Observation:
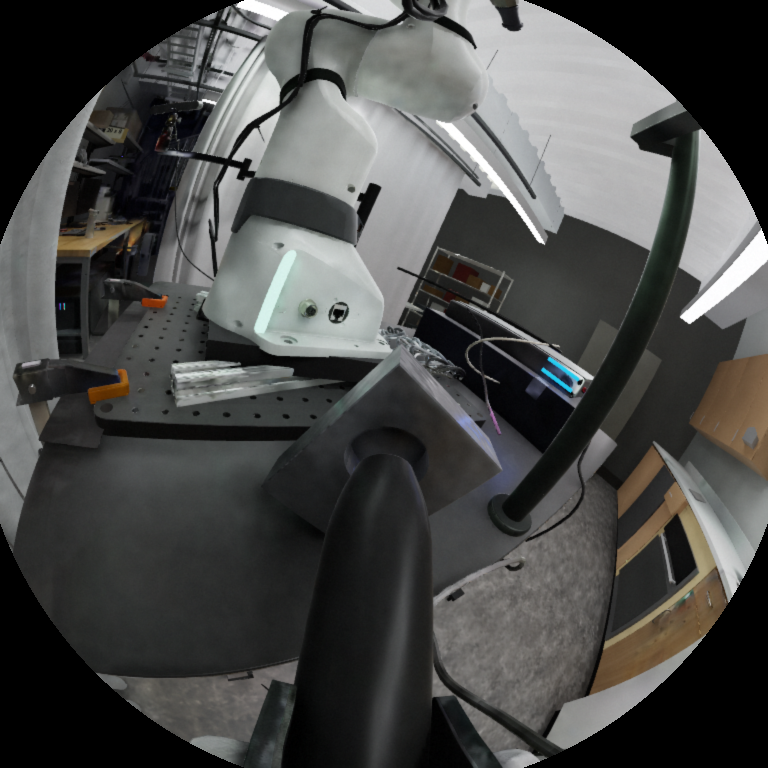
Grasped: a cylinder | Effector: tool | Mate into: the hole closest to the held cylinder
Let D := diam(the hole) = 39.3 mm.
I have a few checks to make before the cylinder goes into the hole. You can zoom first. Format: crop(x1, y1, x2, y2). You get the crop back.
crop(190, 380, 550, 740)
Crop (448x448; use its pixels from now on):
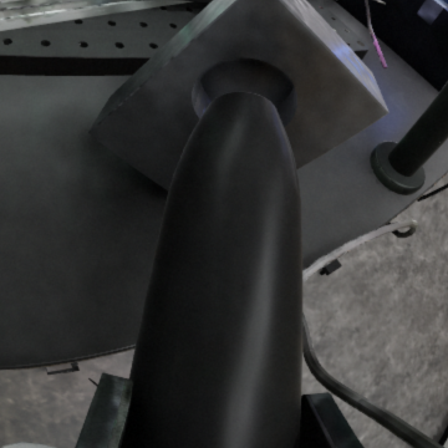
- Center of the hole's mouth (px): [244, 102]
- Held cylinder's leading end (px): [242, 112]
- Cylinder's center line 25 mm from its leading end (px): [236, 172]
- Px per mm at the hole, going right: 2.7
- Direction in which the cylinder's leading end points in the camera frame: [0.08, -0.54, 0.84]
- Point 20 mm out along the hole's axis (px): [239, 140]
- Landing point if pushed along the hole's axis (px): [243, 103]
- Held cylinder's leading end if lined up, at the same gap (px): [243, 111]
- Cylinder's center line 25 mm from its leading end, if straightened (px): [236, 164]
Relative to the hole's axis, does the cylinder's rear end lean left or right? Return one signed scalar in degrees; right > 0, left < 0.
1
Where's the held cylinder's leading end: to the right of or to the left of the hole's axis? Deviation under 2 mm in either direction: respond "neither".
neither
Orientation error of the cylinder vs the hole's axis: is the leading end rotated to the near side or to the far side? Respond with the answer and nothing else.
Near side
